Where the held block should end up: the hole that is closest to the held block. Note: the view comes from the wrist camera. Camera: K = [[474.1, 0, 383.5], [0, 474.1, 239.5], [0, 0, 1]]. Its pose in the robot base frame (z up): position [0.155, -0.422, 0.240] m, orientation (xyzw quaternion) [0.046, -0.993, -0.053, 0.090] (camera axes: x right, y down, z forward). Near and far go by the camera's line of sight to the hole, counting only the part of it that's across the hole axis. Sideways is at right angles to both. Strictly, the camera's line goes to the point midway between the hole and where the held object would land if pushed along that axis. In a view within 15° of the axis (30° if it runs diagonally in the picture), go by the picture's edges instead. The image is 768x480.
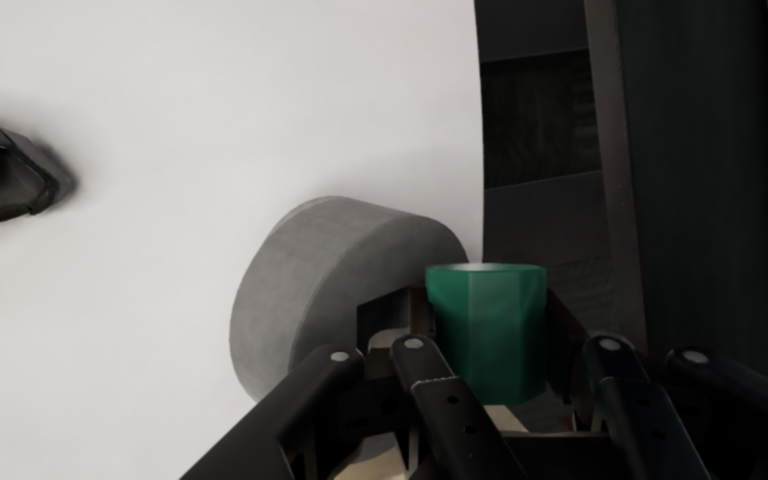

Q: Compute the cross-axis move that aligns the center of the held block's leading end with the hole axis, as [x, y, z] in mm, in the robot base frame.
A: [8.1, 10.6, 4.6]
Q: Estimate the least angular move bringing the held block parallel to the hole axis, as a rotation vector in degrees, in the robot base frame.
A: [-11, -1, -7]
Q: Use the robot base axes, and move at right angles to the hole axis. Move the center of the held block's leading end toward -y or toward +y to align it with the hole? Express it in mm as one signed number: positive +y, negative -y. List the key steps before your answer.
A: Move toward the bottom of the picture ≈ 13.5 mm, along [0.37, 0.92, 0.17]
Move further from the camera ≈ -4.3 mm, along [-0.73, 0.40, -0.55]
y: 13.5 × 0.92 + -4.3 × 0.4 = 10.7 mm
Answer: 10.7
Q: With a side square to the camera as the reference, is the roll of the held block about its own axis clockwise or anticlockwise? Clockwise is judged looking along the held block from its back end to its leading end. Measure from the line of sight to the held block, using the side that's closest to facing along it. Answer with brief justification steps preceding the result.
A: Across its leading end, its midline runs from (439, 264) to (439, 375)
Square to the camera, that would run from (446, 265) to (432, 376)
So it's rolled about 12° anticlockwise
Answer: Anticlockwise
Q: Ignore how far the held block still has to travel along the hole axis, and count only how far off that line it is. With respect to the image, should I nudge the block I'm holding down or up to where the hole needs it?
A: down
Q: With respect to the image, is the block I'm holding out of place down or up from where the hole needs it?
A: up
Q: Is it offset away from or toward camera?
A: Away
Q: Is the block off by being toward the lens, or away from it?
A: Away from the lens, 4.3 mm.
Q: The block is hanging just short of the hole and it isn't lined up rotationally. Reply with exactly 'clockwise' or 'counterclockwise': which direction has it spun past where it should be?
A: clockwise
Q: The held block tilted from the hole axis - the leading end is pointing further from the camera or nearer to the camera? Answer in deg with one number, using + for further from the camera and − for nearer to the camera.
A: 6
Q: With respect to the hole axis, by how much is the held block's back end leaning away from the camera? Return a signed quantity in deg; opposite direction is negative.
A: -6
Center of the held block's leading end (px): (439, 319)
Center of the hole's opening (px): (397, 342)
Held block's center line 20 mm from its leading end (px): (486, 326)
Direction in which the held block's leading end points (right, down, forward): [-0.69, 0.01, 0.72]
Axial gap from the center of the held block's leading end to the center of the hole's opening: 9.7 mm
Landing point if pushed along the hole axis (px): (419, 311)
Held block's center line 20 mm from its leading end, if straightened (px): (486, 340)
